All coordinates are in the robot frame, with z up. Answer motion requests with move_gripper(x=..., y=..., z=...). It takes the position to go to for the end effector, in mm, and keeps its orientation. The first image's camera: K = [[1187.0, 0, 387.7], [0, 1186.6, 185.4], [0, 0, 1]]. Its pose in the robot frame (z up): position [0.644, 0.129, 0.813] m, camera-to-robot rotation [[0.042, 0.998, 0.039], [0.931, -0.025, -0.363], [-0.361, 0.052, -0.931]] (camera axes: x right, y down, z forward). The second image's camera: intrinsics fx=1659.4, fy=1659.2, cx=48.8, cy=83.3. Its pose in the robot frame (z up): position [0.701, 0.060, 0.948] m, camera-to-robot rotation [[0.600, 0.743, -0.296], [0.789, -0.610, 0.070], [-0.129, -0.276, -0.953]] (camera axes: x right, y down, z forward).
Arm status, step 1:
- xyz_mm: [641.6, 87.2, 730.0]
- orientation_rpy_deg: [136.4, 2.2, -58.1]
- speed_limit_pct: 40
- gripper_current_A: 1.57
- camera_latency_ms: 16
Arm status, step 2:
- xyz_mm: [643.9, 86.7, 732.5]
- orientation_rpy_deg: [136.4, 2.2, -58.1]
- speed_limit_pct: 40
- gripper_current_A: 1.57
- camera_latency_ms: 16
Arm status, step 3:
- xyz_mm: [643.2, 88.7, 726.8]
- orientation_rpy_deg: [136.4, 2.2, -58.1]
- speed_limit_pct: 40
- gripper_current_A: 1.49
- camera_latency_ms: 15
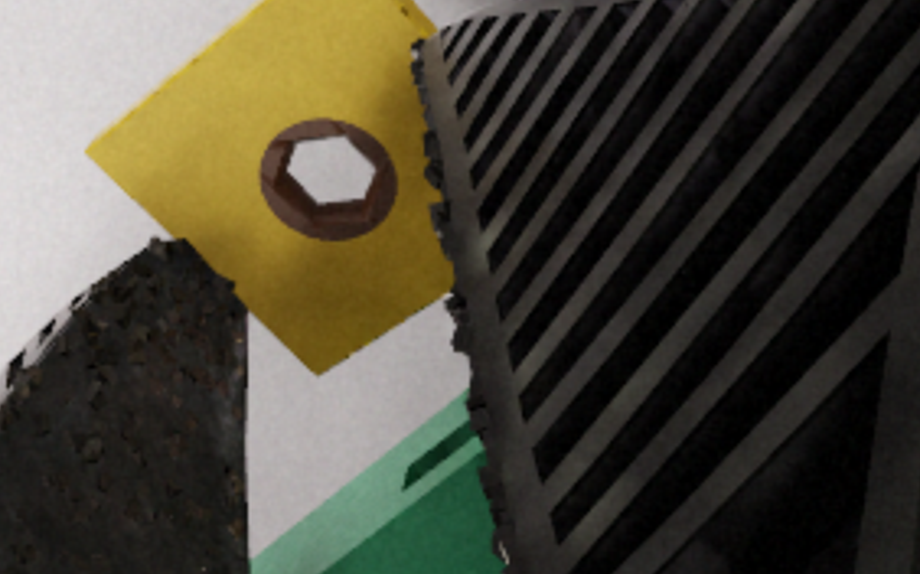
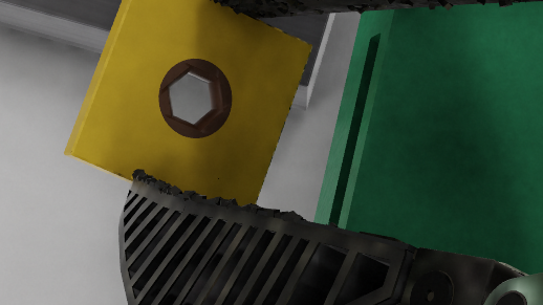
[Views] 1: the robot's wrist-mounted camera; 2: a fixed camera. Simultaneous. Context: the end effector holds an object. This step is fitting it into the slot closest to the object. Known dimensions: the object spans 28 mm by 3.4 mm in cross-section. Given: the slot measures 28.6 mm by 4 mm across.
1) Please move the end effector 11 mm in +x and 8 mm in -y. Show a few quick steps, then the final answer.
Now at [643.2, 88.7, 726.8]
Move by [11.0, -8.0, 0.0]
x: 643.2 + 11.0 = 654.2
y: 88.7 - 8.0 = 80.7
z: 726.8 + 0.0 = 726.8
Final answer: move_gripper(x=654.2, y=80.7, z=726.8)
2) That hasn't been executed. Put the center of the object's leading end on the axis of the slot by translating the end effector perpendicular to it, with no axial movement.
move_gripper(x=643.4, y=92.0, z=732.8)
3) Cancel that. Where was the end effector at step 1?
[641.6, 87.2, 730.0]
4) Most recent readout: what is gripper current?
1.49 A
